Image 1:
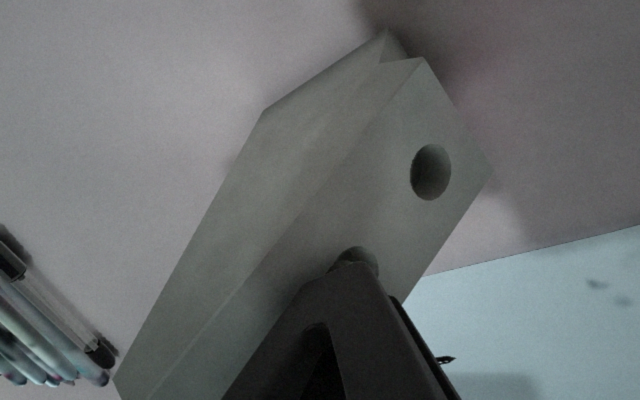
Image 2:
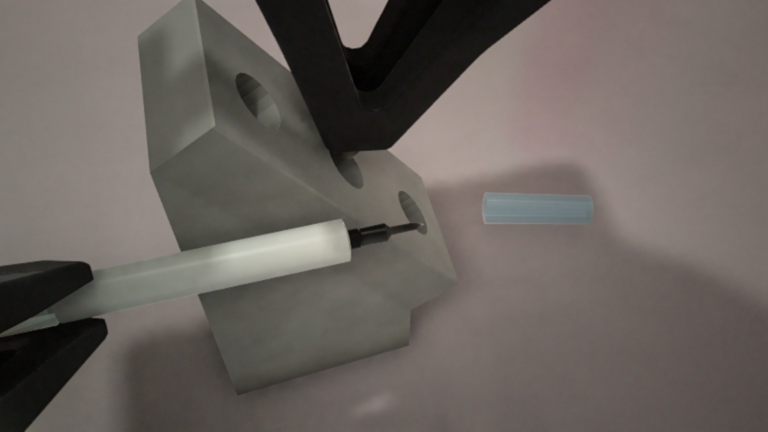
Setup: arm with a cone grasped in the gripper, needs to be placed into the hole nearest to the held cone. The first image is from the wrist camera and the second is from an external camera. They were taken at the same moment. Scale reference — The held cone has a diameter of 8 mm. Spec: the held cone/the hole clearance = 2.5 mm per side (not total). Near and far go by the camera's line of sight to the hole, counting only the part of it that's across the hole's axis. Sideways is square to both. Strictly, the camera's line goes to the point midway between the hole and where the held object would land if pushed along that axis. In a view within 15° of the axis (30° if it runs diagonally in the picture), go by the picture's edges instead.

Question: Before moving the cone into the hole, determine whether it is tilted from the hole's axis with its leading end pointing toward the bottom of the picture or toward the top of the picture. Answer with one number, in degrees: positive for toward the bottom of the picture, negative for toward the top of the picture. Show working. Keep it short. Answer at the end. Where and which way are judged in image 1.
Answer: Leading end at (340, 278)
10 mm back along its center line: (365, 299)
If it were straight, that would be at (371, 291)
The difference has a component of 9.5 px toward the bottom of the picture
At about 5.45 px/mm, that's 9.5 / 5.45 = 1.7 mm
Its tail end leans asin(1.7 / 10) = 10° that way, so its leading end points toward the top of the picture
Final answer: -10
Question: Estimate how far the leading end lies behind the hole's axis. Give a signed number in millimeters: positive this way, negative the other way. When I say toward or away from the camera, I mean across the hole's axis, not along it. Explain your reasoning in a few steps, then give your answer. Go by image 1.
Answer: Image 1: leading end at (340, 278), hole at (354, 276)
Image 2: leading end at (339, 145), hole at (346, 164)
Let g be the gap along the axis, d the offset away from image 1's camera, and s the offset downward in image 1
s ≈ 1.5 mm
In image 1 it looks -2.4 mm out along the axis: 0.64 g + 0.76 d - 0.01 s = -2.4
In image 2 it looks 1.1 mm out along the axis: 0.94 g - 0.14 d - 0.32 s = 1.1
Solving: g = 1.1 mm, d = -4.0 mm
Final answer: -4.0
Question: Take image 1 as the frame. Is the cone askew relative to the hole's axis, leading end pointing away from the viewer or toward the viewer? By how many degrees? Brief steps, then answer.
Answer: Leading end at (340, 278)
10 mm back along its center line: (365, 299)
If it were straight, that would be at (371, 291)
The difference has a component of 2.3 px toward the viewer
At about 4.04 px/mm, that's 2.3 / 4.04 = 0.6 mm
Its tail end leans asin(0.6 / 10) = 3° that way, so its leading end points away from the viewer
Final answer: 3° away
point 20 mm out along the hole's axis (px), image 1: (422, 305)
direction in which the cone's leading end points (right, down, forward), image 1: [-0.42, -0.26, 0.87]
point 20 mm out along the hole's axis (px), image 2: (419, 117)
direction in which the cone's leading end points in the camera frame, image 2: [-0.69, 0.54, 0.47]
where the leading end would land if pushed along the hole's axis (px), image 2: (336, 147)
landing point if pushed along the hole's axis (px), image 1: (337, 276)
